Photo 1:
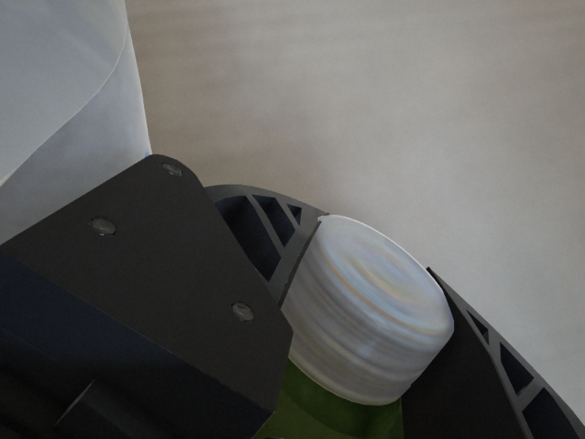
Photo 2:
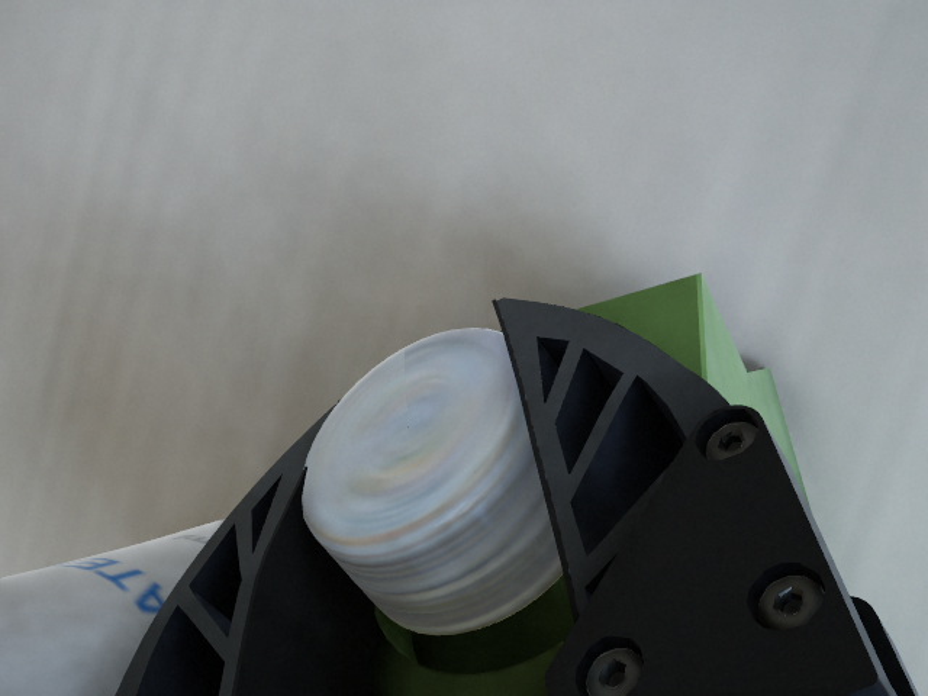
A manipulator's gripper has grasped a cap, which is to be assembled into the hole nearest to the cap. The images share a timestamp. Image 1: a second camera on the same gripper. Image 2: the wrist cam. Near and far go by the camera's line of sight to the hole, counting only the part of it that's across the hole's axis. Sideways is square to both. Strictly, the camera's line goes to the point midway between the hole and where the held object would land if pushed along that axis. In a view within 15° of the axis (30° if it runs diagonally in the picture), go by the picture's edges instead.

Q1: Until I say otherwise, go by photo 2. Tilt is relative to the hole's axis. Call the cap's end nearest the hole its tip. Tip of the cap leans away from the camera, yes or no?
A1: No
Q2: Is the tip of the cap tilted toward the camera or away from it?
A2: toward
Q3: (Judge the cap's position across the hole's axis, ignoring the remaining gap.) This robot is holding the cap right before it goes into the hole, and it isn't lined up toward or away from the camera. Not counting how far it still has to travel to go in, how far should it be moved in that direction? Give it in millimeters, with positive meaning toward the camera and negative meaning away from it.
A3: +2 mm
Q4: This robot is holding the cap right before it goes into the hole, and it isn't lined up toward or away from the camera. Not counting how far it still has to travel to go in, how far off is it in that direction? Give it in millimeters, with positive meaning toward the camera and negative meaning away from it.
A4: -2 mm
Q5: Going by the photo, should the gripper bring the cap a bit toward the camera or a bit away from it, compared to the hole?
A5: A bit toward the camera, 2 mm.
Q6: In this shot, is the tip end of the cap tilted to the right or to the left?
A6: It's tilted to the right.
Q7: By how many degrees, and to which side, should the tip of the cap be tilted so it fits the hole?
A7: 4° to the left
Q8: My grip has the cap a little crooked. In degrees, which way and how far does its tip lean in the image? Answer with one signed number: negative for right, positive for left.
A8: -4°
